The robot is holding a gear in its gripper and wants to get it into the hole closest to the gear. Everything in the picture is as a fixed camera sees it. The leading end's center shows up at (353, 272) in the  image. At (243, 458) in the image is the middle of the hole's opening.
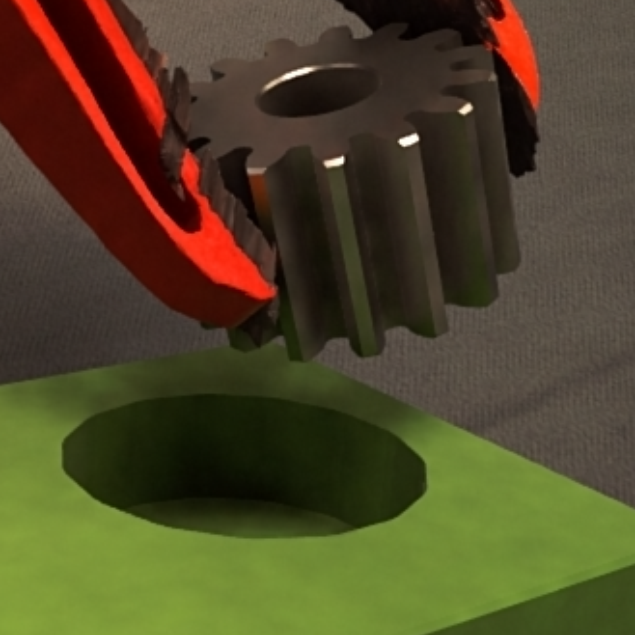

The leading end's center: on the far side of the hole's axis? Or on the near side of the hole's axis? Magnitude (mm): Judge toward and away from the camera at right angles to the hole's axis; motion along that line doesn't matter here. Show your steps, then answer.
Leading end at (353, 272), hole at (243, 458)
Gap along the axis ≈ 18.6 mm
Pushed straight in, it lands at (341, 407)
Its miss has a component of 58.3 px to the far side
Scale that way ≈ 2.9 px/mm
Offset = 58.3 / 2.9 = 20.1 mm
Final answer: 20.1 mm to the far side
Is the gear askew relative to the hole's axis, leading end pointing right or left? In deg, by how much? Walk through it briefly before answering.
Leading end at (353, 272)
20 mm back along its center line: (326, 131)
If it were straight, that would be at (366, 118)
The difference has a component of 39.6 px left
At about 8.14 px/mm, that's 39.6 / 8.14 = 4.9 mm
Its tail end leans asin(4.9 / 20) = 14° that way, so its leading end points right
Final answer: 14° right
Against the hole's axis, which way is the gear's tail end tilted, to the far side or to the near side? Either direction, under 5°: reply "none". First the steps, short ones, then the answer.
If it were straight, the gear would be seen about 75° from end-on
It's seen about 61° from end-on
Its tail end leans 75 - 61 = 14° to the near side, so its leading end points to the far side
Final answer: Near side
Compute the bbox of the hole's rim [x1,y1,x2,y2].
[62, 394, 427, 539]
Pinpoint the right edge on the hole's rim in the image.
(428, 474)
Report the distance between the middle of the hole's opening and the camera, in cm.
18.3 cm
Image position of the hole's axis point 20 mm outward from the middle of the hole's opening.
(254, 298)
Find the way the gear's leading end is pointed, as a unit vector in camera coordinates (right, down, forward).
[0.22, 0.86, 0.46]
